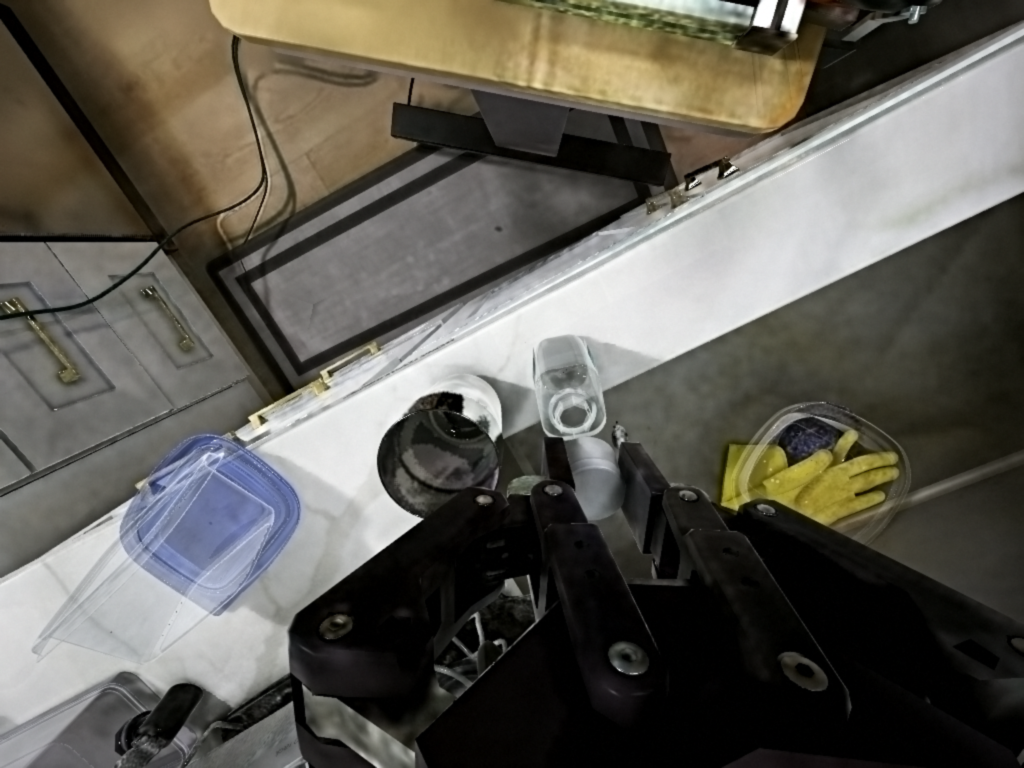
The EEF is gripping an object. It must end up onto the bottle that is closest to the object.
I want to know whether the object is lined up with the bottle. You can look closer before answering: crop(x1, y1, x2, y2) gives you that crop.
crop(480, 330, 660, 510)
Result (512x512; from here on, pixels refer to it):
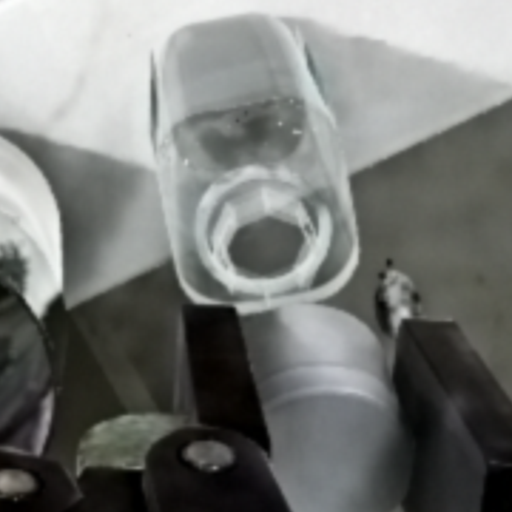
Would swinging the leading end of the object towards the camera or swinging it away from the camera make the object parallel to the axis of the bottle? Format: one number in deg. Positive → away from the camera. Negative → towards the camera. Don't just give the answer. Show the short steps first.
If it were straight, the object would be seen about 27° from end-on
It's seen about 37° from end-on
Its back end leans 37 - 27 = 10° away from the camera, so its leading end points towards the camera
=> 10
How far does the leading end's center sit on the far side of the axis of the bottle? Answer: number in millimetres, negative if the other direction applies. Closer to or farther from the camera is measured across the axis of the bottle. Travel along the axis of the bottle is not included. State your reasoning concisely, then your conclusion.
Leading end at (298, 376), bottle at (268, 258)
Gap along the axis ≈ 49.8 mm
Pushed straight on, it lands at (268, 241)
Its miss has a component of 16.8 px towards the camera
Scale that way ≈ 5.55 px/mm
Offset = 16.8 / 5.55 = 3.0 mm
=> -3.0
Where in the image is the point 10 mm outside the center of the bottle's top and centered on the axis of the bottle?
(273, 281)
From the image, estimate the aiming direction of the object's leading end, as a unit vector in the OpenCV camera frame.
[0.00, -0.44, 0.90]
